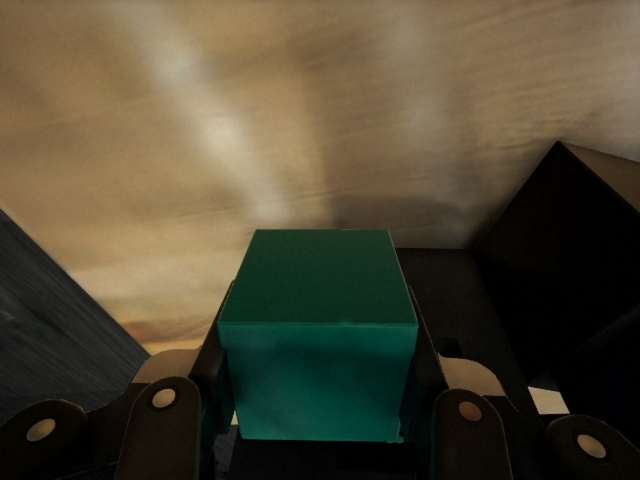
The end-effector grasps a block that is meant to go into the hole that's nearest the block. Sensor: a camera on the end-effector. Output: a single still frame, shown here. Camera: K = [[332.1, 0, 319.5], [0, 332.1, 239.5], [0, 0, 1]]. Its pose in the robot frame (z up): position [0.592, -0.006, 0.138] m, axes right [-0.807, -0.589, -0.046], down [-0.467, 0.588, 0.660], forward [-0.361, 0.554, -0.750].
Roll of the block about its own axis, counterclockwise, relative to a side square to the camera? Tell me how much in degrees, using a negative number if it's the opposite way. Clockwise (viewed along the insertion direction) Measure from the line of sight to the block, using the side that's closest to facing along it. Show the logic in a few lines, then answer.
Across its leading end, its midline runs from [256, 376] to [390, 378]
Square to the camera, that would run from [256, 378] to [389, 376]
So it's rolled about 2° clockwise
Answer: -2
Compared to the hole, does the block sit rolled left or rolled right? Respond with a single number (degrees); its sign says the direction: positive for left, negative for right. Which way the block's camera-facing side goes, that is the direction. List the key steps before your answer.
Across its leading end, its midline runs from [256, 376] to [390, 378]
Matched to the hole, that would run from [257, 375] to [390, 379]
So it's rolled about 1° right
Answer: -1
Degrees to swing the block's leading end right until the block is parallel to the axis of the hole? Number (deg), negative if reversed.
-3
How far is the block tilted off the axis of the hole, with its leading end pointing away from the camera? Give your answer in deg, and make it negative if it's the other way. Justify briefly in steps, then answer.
If it were straight, the block would be seen about 26° from end-on
It's seen about 38° from end-on
Its back end leans 38 - 26 = 12° away from the camera, so its leading end points toward the camera
Answer: -12
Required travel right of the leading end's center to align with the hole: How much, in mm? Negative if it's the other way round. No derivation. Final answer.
28.4
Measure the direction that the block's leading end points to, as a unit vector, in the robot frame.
[-0.60, 0.78, 0.20]
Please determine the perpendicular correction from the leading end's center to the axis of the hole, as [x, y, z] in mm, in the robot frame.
[-22.8, -17.2, 2.3]
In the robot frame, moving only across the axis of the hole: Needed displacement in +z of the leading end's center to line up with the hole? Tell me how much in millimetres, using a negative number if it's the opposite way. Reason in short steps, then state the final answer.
Move right ≈ 28.4 mm, along [-0.78, -0.59, 0.21]
Move away from the camera ≈ 3.6 mm, along [-0.17, -0.12, -0.98]
z: 28.4 × 0.21 + 3.6 × -0.98 = 2.4 mm
Answer: 2.4
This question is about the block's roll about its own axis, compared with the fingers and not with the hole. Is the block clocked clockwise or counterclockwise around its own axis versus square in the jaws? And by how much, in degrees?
0°
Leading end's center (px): [323, 377]
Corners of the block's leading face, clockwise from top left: [267, 329], [381, 330], [402, 445], [242, 442]
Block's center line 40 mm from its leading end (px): [321, 283]
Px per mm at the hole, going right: 3.1
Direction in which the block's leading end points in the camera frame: [0.02, 0.87, 0.49]
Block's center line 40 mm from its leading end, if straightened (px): [321, 304]
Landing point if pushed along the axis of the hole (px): [323, 384]
